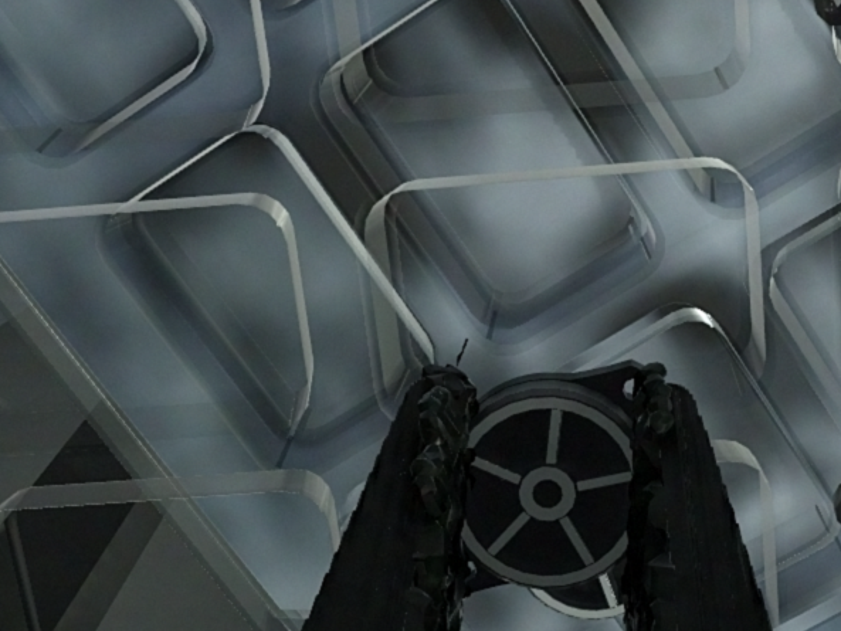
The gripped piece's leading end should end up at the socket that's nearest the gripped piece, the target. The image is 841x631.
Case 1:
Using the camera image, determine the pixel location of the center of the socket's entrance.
(566, 300)
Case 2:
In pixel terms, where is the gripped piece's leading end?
(549, 473)
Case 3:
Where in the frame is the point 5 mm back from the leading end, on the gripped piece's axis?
(547, 488)
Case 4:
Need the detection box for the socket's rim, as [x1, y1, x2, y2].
[353, 162, 771, 430]
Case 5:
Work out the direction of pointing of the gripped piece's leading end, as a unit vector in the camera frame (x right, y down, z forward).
[0.02, -0.22, 0.98]
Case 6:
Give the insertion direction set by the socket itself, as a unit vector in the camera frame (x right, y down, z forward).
[0.03, -0.35, 0.94]
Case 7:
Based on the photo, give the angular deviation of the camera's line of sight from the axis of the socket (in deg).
18 degrees
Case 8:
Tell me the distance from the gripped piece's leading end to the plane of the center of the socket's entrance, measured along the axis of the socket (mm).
28.2 mm
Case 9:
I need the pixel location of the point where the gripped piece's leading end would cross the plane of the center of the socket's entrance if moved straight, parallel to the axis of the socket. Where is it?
(560, 367)
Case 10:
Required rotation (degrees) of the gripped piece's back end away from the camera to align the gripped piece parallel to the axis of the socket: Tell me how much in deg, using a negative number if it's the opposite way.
8
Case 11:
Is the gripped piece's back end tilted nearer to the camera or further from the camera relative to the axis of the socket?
Nearer
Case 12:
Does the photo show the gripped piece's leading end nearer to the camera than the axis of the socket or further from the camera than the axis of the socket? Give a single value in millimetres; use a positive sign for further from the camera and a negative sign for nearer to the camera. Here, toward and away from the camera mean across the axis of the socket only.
7.6
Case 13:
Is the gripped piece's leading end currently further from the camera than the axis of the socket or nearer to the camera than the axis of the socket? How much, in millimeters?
Further, 7.6 mm
